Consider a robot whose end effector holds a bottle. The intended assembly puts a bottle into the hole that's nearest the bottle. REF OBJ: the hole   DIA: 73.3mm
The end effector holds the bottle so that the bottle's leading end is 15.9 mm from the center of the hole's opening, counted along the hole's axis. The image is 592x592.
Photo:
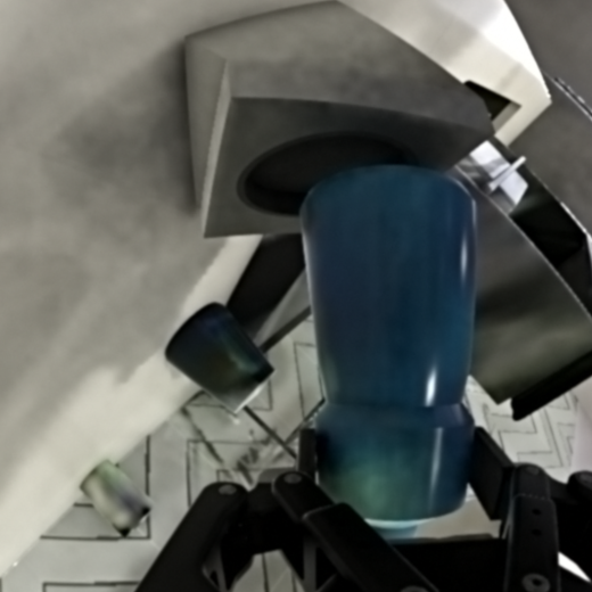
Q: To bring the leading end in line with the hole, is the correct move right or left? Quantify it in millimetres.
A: 23 mm left

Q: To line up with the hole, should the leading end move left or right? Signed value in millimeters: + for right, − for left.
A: -23

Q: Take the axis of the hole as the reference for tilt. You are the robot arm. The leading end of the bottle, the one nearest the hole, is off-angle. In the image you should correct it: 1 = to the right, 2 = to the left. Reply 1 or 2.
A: 2

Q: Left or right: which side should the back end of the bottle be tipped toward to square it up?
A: Right

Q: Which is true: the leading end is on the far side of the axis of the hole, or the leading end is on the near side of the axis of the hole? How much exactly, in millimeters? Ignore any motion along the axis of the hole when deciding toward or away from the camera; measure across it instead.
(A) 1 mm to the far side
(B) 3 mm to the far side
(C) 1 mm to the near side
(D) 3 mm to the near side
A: D

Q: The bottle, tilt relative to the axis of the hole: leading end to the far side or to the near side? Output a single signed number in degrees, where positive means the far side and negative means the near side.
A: -0.9

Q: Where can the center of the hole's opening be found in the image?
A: (328, 181)

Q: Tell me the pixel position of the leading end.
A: (388, 201)

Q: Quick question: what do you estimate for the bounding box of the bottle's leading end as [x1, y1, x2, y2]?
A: [305, 164, 469, 227]

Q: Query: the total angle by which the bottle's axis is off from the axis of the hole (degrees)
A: 7.8
